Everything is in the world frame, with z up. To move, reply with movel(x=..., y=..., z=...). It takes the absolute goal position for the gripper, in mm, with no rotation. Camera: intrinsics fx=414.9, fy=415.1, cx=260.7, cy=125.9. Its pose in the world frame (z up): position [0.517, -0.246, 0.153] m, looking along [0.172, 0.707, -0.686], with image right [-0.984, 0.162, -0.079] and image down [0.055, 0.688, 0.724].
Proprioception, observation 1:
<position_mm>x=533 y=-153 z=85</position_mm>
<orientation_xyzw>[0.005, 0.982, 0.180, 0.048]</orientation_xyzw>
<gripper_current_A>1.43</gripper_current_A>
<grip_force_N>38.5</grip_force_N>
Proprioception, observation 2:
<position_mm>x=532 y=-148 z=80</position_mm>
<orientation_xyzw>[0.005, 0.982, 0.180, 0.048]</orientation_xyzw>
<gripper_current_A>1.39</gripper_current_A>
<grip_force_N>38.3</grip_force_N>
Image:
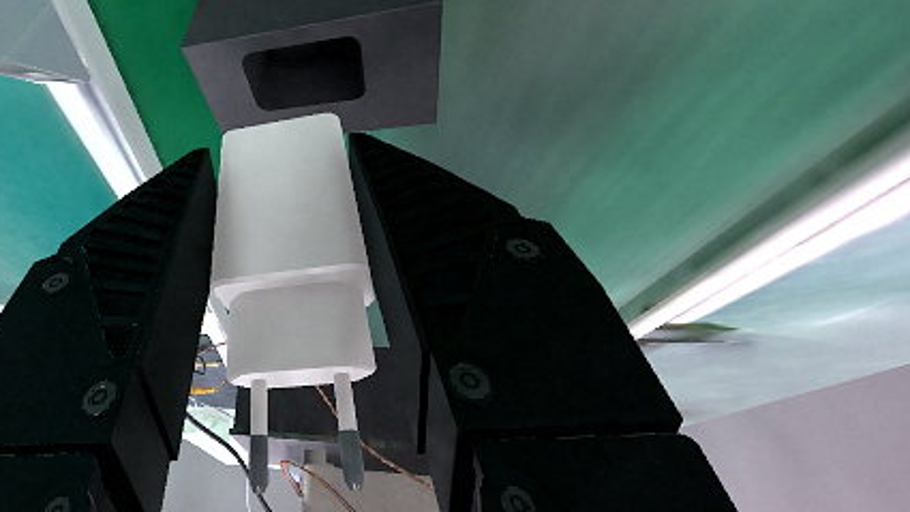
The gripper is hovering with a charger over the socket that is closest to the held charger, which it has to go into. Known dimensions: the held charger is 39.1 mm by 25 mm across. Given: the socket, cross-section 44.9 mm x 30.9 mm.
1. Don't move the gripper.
movel(x=532, y=-148, z=80)
